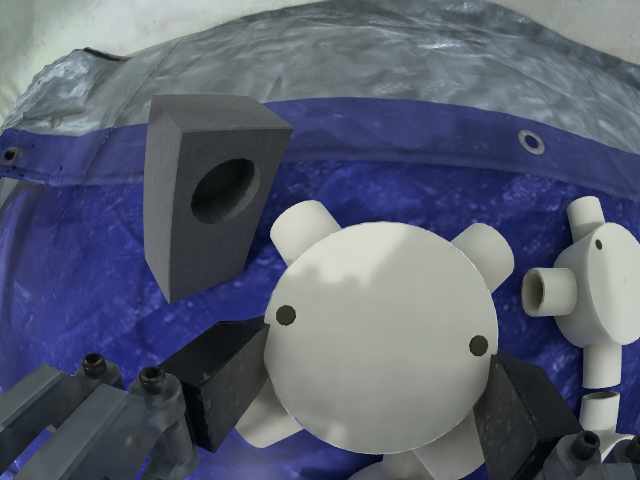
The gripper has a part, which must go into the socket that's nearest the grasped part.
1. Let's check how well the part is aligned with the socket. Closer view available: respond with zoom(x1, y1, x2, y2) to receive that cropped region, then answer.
zoom(80, 70, 450, 440)
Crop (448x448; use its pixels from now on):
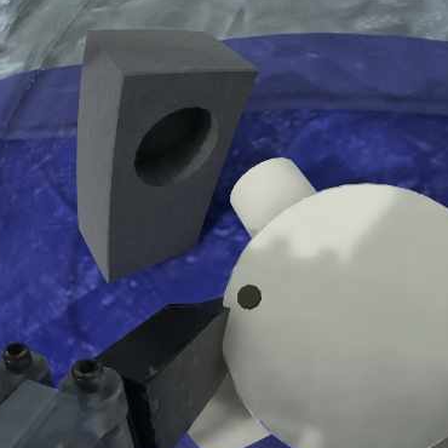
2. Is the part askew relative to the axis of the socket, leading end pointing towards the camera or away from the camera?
away
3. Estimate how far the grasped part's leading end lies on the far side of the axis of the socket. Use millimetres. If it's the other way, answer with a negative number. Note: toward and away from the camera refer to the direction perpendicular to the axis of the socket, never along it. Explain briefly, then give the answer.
Leading end at [262, 184], socket at [178, 149]
Gap along the axis ≈ 18.9 mm
Pushed straight in, it lands at [229, 150]
Its miss has a component of 35.5 px away from the camera
Scale that way ≈ 1.8 px/mm
Offset = 35.5 / 1.8 = 19.7 mm
=> 19.7
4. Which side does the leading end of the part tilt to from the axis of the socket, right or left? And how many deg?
9° right
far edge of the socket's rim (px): [198, 168]
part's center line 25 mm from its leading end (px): [304, 244]
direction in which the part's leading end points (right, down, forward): [-0.53, -0.74, 0.42]
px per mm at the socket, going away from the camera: 2.1
